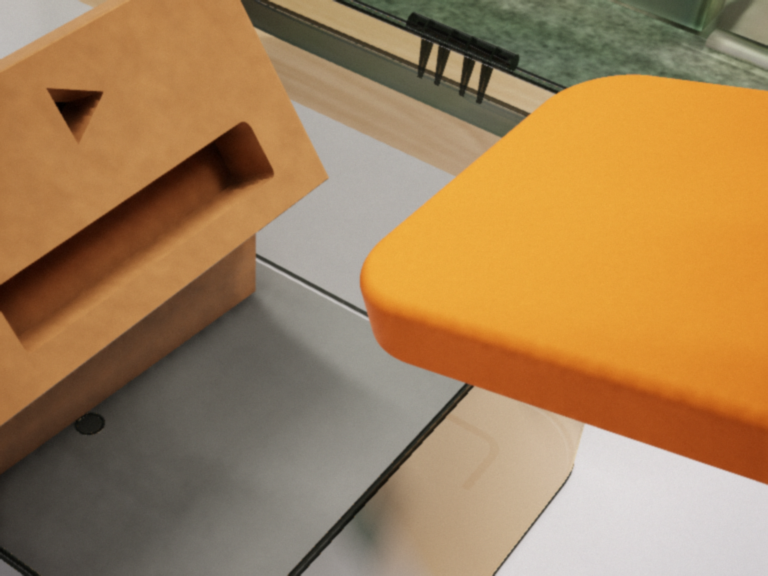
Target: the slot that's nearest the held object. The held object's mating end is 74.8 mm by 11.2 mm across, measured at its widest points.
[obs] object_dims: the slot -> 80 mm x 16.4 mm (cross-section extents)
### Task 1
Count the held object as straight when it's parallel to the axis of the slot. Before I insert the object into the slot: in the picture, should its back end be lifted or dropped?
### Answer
Lifted

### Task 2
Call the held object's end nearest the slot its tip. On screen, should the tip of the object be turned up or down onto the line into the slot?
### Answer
down

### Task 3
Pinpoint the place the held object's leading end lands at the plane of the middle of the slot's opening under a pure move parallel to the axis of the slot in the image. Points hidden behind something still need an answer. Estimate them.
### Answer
(146, 228)

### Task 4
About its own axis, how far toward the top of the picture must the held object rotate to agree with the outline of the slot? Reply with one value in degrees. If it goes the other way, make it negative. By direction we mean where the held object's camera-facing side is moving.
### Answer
+1

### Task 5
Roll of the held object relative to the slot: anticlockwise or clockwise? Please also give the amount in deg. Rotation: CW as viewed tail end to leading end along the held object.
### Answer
anticlockwise, 1 degree

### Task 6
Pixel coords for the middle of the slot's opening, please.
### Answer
(144, 228)

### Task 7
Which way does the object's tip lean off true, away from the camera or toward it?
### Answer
Toward

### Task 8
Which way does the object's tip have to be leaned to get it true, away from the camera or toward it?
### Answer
Away

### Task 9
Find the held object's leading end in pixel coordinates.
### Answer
(470, 191)

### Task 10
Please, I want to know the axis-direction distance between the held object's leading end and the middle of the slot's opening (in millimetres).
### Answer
106.8 mm

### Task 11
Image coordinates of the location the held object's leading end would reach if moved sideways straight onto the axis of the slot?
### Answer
(468, 191)

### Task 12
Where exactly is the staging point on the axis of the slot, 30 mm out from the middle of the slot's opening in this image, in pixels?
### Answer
(216, 220)

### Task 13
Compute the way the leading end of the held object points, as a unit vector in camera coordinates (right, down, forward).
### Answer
[-0.75, -0.22, 0.62]

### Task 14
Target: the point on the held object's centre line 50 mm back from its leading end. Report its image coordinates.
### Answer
(743, 250)

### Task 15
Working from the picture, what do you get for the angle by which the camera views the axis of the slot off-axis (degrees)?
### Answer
31 degrees

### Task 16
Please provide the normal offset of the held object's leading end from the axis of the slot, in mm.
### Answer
0.4 mm
